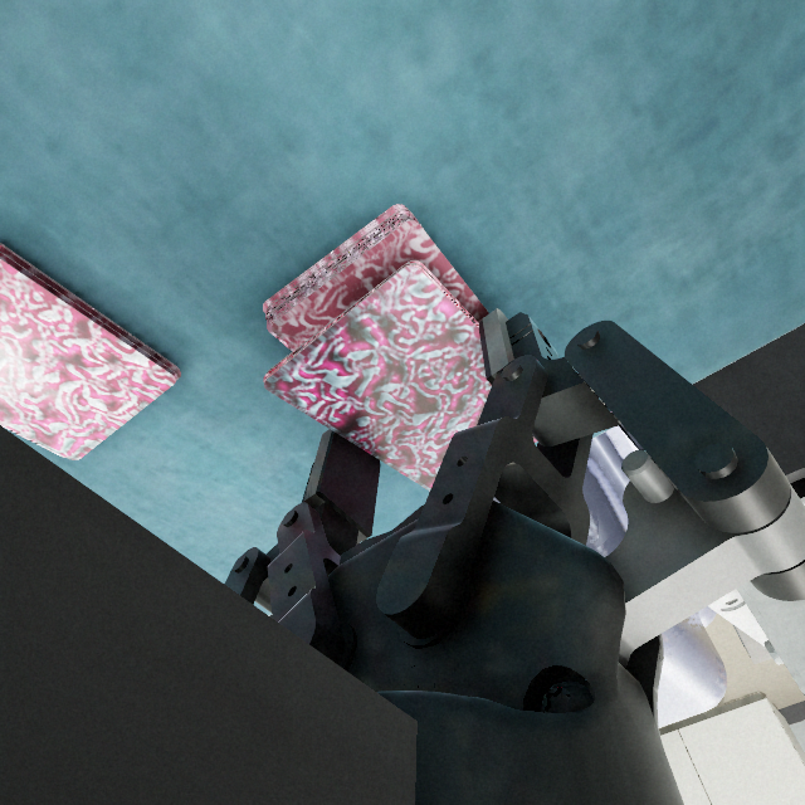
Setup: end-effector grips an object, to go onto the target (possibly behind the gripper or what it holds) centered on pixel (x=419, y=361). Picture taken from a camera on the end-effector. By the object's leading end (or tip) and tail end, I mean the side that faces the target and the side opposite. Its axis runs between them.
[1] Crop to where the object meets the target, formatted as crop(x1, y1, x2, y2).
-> crop(150, 80, 580, 510)
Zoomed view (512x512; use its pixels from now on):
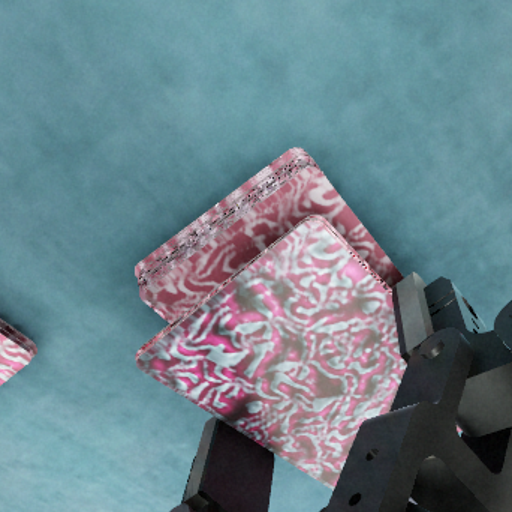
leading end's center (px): (332, 380)
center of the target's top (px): (320, 334)
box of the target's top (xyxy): [135, 159, 476, 456]
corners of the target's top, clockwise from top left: (135, 295), (314, 159), (476, 367), (325, 456)
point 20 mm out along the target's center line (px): (332, 380)
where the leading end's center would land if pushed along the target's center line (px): (319, 333)

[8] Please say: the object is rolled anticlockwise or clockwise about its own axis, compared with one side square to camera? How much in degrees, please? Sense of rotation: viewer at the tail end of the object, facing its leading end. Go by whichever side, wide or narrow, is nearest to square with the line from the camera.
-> anticlockwise, 26.8°

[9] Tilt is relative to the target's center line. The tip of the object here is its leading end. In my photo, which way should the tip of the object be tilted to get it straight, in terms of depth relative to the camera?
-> Away from the camera

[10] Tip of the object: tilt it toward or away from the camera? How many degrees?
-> Away, 3.0°

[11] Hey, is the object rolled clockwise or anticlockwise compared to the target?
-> anticlockwise
